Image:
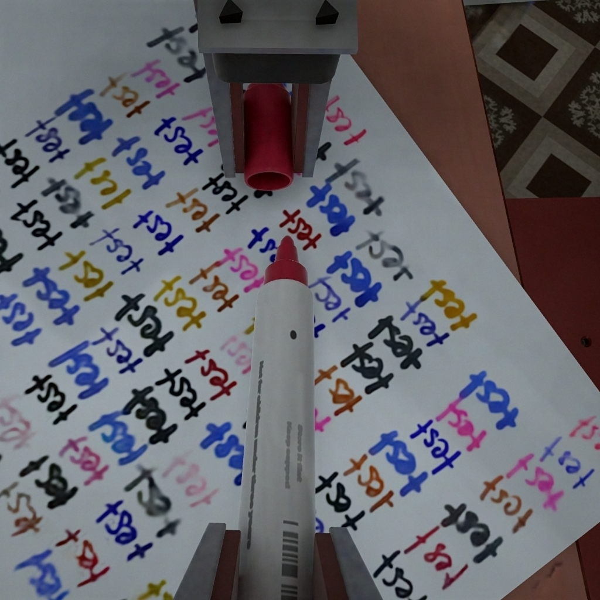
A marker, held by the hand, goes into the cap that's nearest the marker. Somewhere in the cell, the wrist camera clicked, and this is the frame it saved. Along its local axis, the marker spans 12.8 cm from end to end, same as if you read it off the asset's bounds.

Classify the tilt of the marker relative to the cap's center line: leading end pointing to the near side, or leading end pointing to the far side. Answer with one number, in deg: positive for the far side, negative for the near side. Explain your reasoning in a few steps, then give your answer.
If it were straight, the marker would be seen about 71° from end-on
It's seen about 41° from end-on
Its tail end leans 71 - 41 = 30° to the near side, so its leading end points to the far side
Answer: 30
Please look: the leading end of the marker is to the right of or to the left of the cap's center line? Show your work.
Leading end at (287, 236), cap at (268, 181)
Gap along the axis ≈ 19.2 mm
Pushed straight in, it lands at (285, 180)
Its miss has a component of 17.1 px right
Scale that way ≈ 3.06 px/mm
Offset = 17.1 / 3.06 = 5.6 mm
Answer: right
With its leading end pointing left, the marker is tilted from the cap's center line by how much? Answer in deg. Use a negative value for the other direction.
-3
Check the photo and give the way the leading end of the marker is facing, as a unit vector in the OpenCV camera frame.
[0.01, -0.74, 0.67]
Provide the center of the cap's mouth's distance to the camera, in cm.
19.8 cm
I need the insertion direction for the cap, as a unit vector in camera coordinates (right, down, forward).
[-0.04, -0.98, 0.22]
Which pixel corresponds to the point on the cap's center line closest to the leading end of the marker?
(270, 237)
